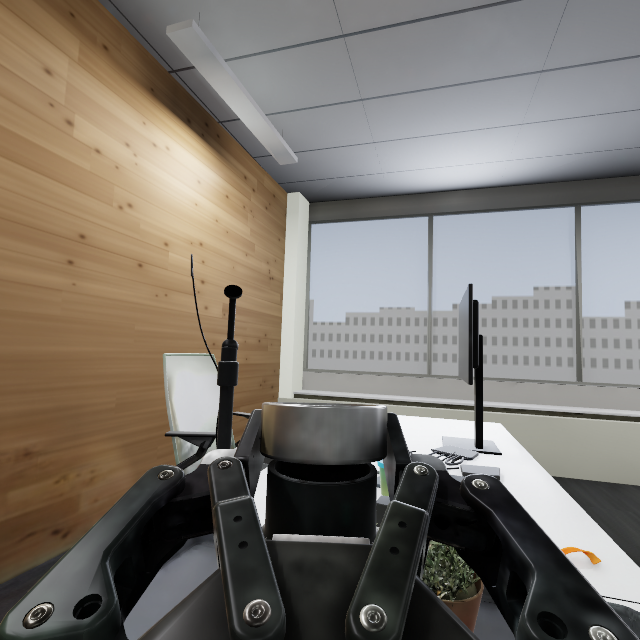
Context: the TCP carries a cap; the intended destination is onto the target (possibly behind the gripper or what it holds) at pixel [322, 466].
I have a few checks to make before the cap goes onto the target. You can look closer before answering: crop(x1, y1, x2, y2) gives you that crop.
crop(230, 360, 430, 560)
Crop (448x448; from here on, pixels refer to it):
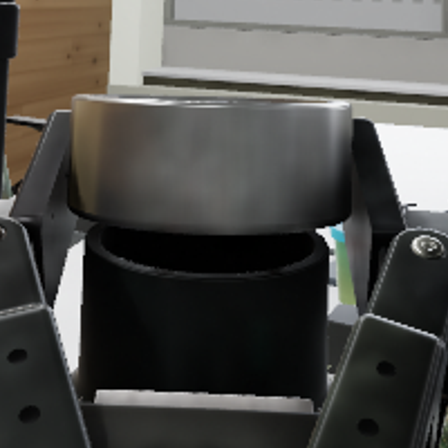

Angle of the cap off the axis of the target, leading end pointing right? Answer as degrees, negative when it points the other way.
1

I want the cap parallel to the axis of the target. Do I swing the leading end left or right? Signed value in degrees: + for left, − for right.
1

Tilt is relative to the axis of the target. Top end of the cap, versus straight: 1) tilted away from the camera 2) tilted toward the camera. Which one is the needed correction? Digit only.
2

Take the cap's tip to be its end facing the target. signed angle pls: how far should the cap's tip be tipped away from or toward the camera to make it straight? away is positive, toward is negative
+6°
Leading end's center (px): (209, 211)
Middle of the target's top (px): (206, 237)
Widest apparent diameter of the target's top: 246 px
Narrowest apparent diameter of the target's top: 72 px
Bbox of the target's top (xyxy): [84, 205, 330, 279]
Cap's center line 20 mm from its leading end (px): (211, 108)
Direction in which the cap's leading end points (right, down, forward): [-0.03, 0.98, -0.19]
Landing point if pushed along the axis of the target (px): (208, 238)
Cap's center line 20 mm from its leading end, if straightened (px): (212, 109)
